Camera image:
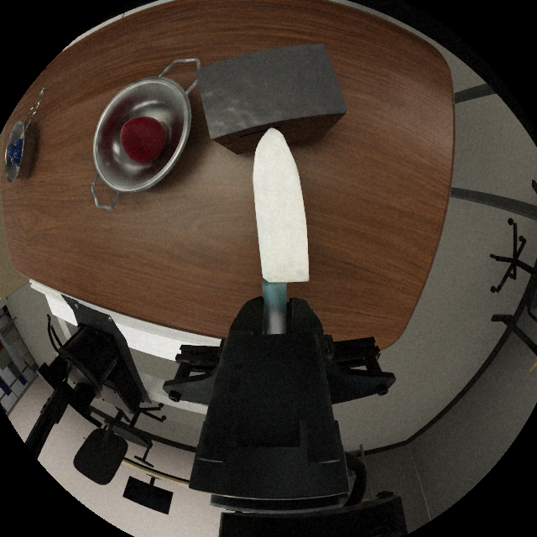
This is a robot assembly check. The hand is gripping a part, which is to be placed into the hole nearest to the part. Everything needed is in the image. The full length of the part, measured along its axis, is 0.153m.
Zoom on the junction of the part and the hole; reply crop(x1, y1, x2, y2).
crop(180, 60, 380, 260)
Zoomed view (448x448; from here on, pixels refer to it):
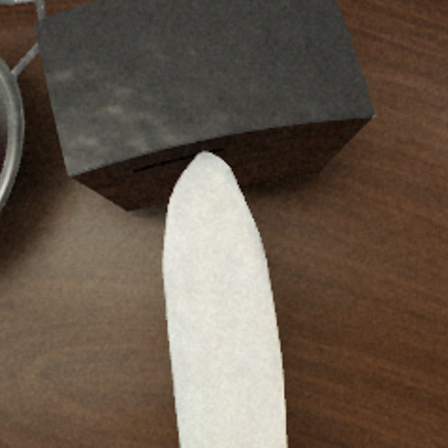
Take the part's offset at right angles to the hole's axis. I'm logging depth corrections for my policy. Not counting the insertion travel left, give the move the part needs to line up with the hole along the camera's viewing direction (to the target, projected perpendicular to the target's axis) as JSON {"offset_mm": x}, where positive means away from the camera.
{"offset_mm": 9.3}
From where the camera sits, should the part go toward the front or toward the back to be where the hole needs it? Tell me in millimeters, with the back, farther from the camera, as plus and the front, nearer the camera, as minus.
+9.3 mm
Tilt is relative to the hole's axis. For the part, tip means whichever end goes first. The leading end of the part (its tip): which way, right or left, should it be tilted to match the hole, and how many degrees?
Left, 9°
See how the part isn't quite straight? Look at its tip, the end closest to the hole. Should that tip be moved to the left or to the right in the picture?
Left
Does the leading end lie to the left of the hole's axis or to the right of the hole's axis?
Right
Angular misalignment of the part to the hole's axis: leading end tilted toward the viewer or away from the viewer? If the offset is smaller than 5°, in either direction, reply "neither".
neither
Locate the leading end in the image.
[205, 151]
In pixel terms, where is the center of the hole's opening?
[177, 159]
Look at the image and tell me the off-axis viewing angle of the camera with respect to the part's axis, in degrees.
74°
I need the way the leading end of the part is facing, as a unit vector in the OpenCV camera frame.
[-0.07, -0.92, -0.38]
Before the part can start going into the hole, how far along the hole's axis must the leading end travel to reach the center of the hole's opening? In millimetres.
2.2 mm
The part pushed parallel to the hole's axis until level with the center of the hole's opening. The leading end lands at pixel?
[203, 143]
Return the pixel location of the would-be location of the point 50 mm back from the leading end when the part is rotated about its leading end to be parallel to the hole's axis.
[253, 360]
